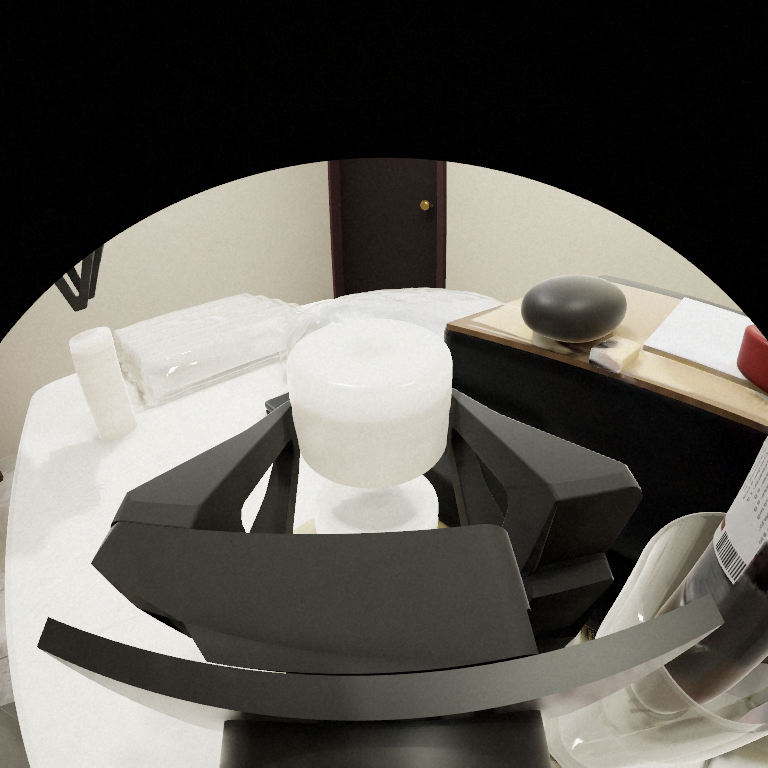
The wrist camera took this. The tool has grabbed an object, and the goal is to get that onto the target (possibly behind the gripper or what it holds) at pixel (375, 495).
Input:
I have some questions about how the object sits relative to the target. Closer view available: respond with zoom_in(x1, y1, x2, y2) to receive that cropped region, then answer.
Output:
zoom_in(220, 260, 580, 620)
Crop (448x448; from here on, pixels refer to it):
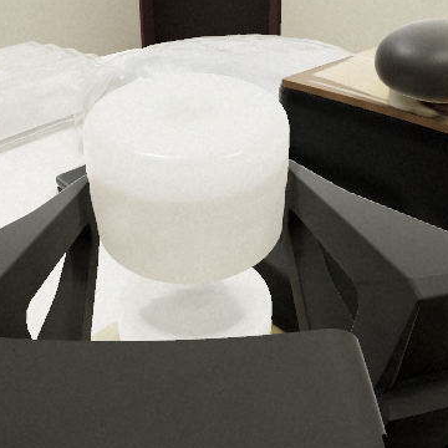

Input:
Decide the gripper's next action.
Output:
Tilt the object's tail end 6.5 degrees away from the viewer, pivoting on its lower end. Move the object 3 mm away from the viewer. Then push it straight on.
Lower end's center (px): x=189, y=215
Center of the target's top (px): x=193, y=292
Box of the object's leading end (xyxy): [98, 164, 282, 283]
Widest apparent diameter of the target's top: 148 px
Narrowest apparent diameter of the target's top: 99 px
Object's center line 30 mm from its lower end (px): x=185, y=124
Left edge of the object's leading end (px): x=98, y=218
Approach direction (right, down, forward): [0.02, 0.90, 0.44]
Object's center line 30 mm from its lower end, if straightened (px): x=186, y=118
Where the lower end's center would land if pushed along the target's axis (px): x=193, y=297
